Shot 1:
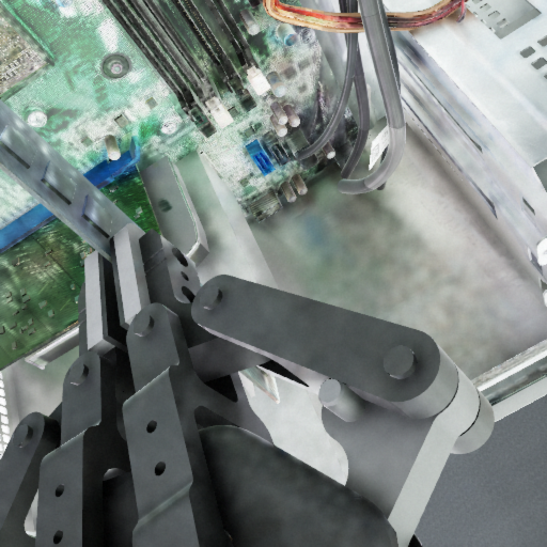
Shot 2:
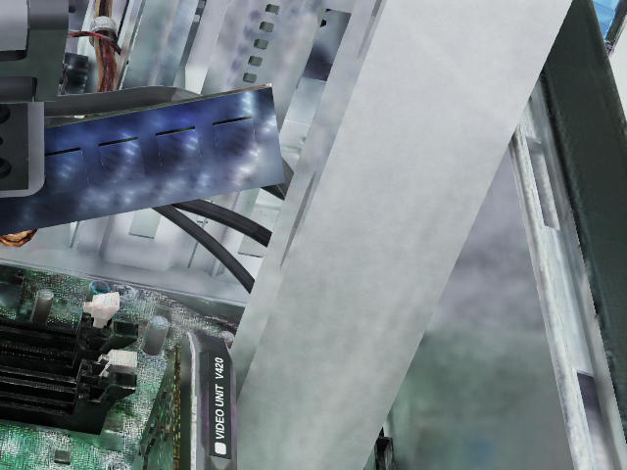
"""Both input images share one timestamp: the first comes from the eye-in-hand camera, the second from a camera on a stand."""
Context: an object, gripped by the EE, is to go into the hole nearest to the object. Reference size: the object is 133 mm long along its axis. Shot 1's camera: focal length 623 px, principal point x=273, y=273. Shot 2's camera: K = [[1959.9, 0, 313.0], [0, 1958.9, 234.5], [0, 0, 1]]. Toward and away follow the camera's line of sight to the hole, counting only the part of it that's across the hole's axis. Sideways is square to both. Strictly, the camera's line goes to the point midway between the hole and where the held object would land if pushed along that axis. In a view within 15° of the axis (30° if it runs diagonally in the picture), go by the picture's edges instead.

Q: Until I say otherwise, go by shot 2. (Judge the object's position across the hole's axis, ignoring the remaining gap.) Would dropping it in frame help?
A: Yes

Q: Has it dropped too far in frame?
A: No

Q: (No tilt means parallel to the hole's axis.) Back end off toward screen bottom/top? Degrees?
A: Toward screen bottom, 21.6°

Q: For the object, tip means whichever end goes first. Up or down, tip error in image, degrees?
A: Up 21.6°

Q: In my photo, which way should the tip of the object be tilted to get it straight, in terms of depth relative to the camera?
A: Away from the camera

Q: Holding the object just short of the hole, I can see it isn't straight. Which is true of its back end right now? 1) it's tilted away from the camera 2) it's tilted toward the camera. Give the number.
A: 1

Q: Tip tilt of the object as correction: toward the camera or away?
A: As correction, the tip should be tilted 7.8° away from the camera.
